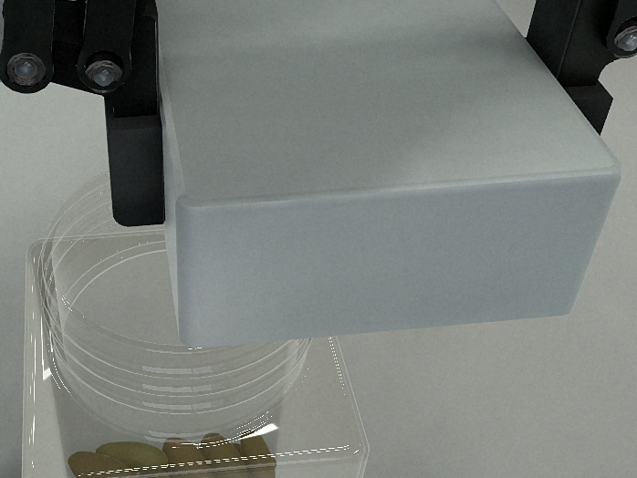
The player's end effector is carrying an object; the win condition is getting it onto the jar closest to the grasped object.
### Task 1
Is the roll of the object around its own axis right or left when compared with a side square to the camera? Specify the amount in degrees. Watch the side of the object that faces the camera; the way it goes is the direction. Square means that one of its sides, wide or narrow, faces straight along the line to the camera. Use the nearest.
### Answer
Right, 17 degrees
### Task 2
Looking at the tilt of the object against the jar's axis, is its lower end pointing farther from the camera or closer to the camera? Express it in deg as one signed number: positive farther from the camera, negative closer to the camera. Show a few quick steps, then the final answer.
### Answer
Lower end at [335, 203]
20 mm back along its center line: [347, 101]
If it were straight, that would be at [350, 105]
The difference has a component of 3.4 px farther from the camera
At about 3.96 px/mm, that's 3.4 / 3.96 = 0.9 mm
Its top leans asin(0.9 / 20) = 3° that way, so its lower end points closer to the camera
So: -3
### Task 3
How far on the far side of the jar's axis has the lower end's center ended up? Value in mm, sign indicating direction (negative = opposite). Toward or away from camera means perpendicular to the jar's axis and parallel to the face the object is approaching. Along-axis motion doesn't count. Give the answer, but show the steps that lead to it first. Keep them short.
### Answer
Lower end at [335, 203], jar at [180, 242]
Gap along the axis ≈ 4.4 mm
Pushed straight on, it lands at [332, 223]
Its miss has a component of 30.5 px farther from the camera
Scale that way ≈ 4.2 px/mm
Offset = 30.5 / 4.2 = 7.3 mm
So: 7.3
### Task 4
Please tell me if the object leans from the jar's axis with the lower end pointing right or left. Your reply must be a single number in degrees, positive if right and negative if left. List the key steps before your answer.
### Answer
Lower end at [335, 203]
20 mm back along its center line: [347, 101]
If it were straight, that would be at [350, 105]
The difference has a component of 2.2 px left
At about 6.76 px/mm, that's 2.2 / 6.76 = 0.3 mm
Its top leans asin(0.3 / 20) = 1° that way, so its lower end points right
So: 1
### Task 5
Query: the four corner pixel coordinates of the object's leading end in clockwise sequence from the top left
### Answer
[148, 117], [449, 95], [579, 315], [180, 351]
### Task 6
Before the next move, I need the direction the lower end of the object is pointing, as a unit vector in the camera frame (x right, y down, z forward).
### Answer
[0.02, 0.76, 0.65]
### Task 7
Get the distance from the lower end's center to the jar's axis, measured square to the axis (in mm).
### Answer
25.9 mm
